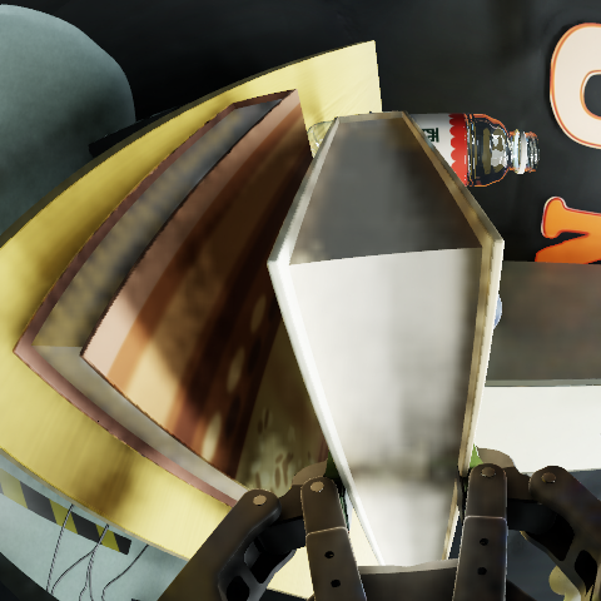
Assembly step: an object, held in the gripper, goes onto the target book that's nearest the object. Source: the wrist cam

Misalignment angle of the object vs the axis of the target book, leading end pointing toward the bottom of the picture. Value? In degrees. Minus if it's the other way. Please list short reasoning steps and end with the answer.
Leading end at (356, 376)
30 mm back along its center line: (412, 370)
If it were straight, that would be at (412, 377)
The difference has a component of 6.2 px toward the top of the picture
At about 1.87 px/mm, that's 6.2 / 1.87 = 3.3 mm
Its back end leans asin(3.3 / 30) = 6° that way, so its leading end points toward the bottom of the picture
Final answer: 6

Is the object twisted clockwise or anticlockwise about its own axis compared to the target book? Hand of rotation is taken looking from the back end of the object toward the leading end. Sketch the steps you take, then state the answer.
Across its leading end, its midline runs from (356, 288) to (360, 525)
Matched to the target book, that would run from (354, 272) to (364, 533)
So it's rolled about 10° clockwise
Final answer: clockwise

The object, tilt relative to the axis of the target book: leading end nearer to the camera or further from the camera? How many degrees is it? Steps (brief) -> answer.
If it were straight, the object would be seen about 77° from end-on
It's seen about 85° from end-on
Its back end leans 85 - 77 = 8° further from the camera, so its leading end points nearer to the camera
Final answer: nearer, 8°
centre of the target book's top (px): (318, 371)
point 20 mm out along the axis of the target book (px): (351, 371)
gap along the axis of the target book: 26.0 mm
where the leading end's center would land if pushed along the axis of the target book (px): (311, 375)
